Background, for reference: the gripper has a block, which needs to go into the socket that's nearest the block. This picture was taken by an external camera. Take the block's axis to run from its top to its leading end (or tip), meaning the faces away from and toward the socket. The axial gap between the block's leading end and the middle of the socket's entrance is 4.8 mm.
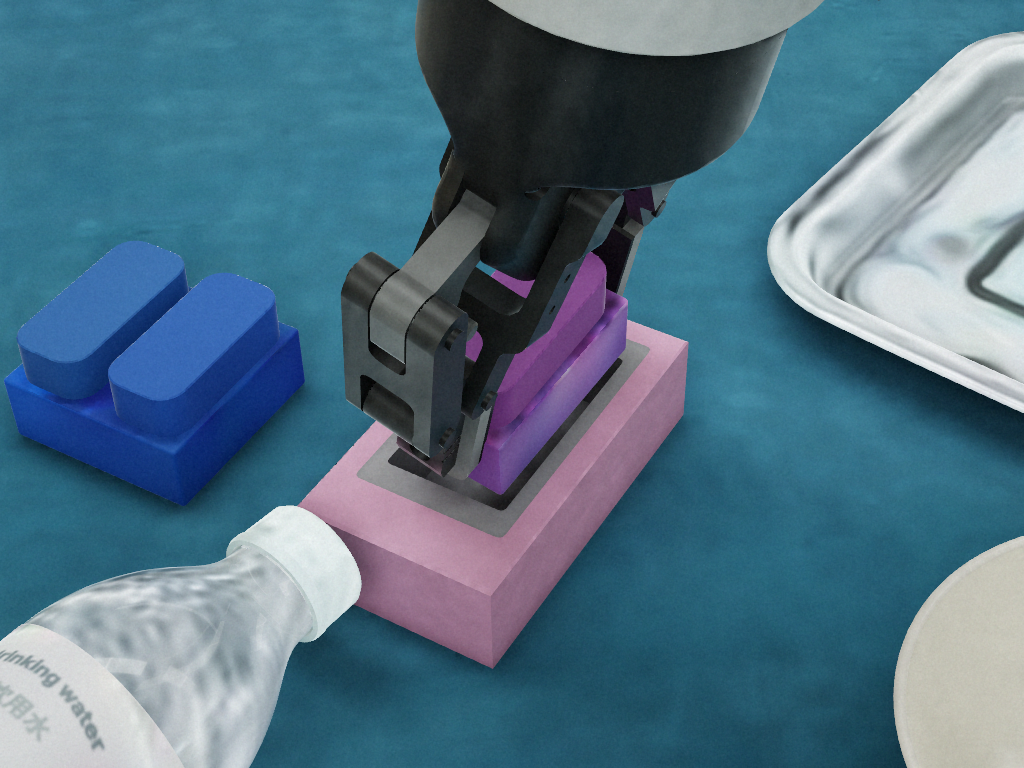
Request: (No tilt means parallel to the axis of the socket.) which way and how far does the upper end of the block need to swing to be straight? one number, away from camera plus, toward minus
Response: +8°
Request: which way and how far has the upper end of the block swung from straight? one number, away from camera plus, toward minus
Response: -8°
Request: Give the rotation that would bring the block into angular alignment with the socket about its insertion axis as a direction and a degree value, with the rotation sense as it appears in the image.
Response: anticlockwise 4 deg
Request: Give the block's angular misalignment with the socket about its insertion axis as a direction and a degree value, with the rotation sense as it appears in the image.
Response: clockwise 4 deg
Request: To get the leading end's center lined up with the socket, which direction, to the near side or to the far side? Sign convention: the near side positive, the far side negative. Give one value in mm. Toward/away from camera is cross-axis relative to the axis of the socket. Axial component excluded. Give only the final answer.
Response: 0.4
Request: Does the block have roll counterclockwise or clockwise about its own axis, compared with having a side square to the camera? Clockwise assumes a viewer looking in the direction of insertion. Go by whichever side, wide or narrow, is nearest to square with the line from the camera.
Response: clockwise
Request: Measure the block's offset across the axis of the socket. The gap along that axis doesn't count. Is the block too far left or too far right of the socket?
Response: right
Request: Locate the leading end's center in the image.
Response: [520, 396]
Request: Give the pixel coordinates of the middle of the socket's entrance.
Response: [509, 410]
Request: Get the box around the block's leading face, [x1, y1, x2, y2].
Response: [407, 302, 628, 497]
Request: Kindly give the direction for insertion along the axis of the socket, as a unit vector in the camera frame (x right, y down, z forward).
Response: [0.01, 0.73, 0.68]
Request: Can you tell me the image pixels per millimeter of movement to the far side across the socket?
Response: 2.5
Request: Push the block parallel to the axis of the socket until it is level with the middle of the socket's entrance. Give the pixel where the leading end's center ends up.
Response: [520, 408]
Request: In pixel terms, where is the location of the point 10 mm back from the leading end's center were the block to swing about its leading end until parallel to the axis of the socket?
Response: [519, 369]
